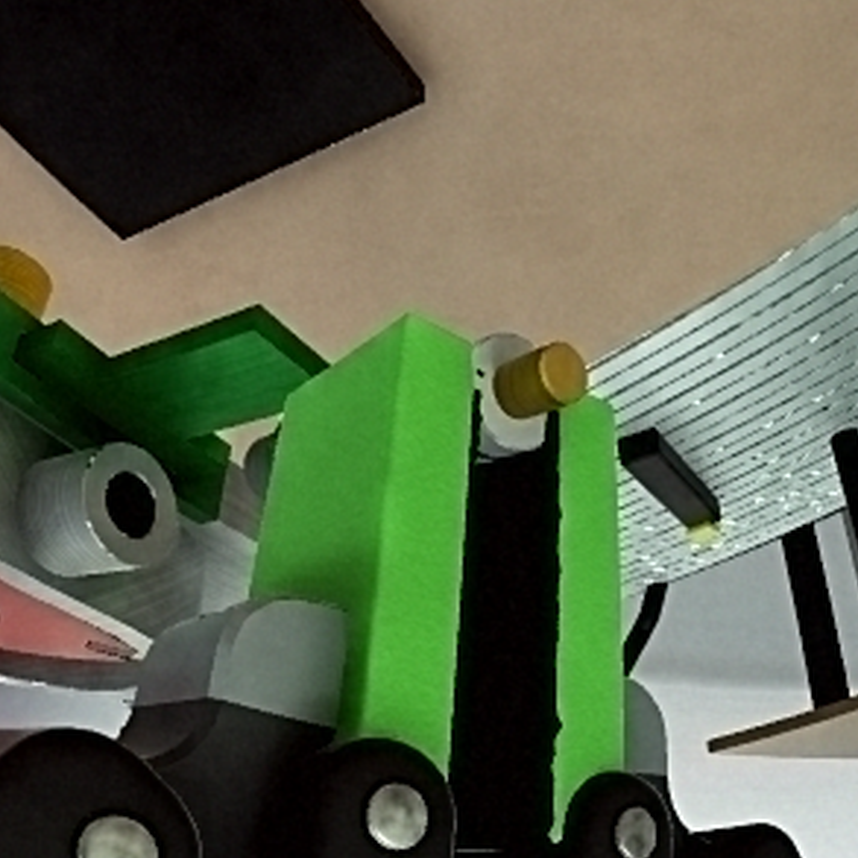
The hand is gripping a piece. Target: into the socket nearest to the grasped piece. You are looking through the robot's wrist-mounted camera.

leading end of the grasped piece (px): (274, 470)
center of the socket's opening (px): (132, 504)
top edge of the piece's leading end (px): (264, 436)
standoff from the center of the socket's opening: 27 mm
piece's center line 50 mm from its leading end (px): (509, 392)

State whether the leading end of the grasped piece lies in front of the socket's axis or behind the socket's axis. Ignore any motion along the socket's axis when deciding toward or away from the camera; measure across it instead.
behind

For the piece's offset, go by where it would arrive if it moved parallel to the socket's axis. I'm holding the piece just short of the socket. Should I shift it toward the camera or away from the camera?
I should shift it toward the camera.
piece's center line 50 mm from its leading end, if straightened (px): (611, 364)
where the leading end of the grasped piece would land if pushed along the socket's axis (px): (142, 503)
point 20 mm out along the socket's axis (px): (228, 481)

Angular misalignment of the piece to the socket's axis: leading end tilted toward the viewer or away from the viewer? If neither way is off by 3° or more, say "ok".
away
